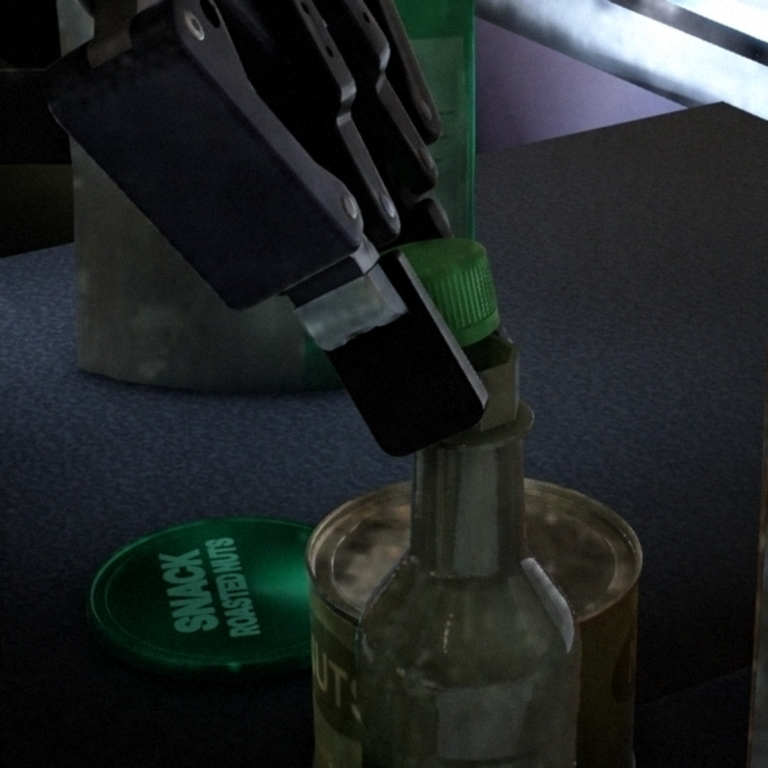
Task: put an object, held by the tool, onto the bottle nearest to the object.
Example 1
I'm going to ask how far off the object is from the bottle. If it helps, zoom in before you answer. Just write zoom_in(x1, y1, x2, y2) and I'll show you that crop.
zoom_in(310, 150, 610, 450)
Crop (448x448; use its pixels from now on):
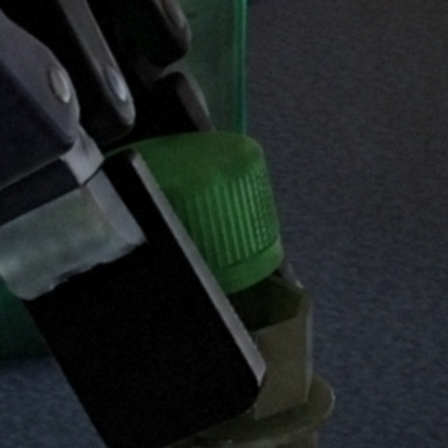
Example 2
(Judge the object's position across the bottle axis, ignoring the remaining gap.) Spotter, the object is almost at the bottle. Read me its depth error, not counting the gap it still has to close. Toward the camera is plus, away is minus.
-1.9 mm
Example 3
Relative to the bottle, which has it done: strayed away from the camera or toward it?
away
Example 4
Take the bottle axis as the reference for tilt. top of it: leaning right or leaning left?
left
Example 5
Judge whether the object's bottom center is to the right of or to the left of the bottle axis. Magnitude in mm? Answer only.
left, 6.4 mm
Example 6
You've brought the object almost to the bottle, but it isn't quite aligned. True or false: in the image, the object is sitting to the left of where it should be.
True
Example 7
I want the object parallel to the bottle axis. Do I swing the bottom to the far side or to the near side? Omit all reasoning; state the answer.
far side
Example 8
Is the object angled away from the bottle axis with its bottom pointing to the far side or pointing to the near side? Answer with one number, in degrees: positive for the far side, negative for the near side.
-6
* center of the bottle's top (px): (234, 303)
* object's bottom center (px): (185, 273)
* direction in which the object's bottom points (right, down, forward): [0.19, 0.93, 0.32]
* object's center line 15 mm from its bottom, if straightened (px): (184, 168)
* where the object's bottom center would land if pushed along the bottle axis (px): (186, 297)
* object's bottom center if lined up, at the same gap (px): (234, 279)
